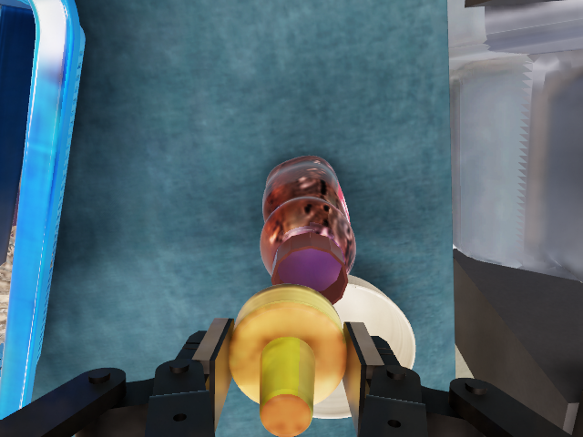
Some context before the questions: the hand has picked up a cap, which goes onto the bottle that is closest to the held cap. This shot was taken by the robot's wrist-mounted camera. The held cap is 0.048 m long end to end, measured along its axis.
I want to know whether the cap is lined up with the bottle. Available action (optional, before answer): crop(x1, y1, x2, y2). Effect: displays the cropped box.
crop(100, 107, 430, 437)
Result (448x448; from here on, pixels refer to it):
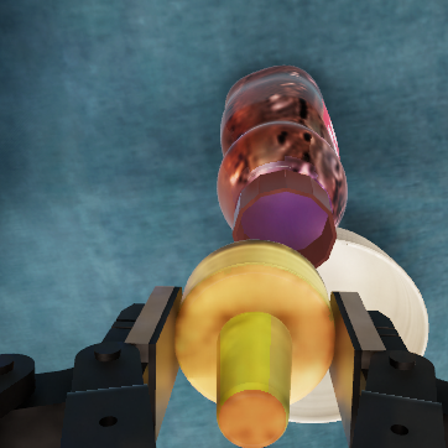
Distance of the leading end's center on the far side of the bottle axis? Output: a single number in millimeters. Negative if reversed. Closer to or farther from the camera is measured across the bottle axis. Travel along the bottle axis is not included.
+2.5
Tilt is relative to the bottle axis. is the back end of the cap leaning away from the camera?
no
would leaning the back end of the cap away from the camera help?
yes
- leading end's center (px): (255,305)
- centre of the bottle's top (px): (284,235)
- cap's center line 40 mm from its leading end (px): (253,395)
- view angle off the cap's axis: 27°
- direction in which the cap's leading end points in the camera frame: [0.01, -0.21, 0.98]
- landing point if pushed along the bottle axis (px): (257,242)
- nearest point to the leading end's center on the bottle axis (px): (288,298)
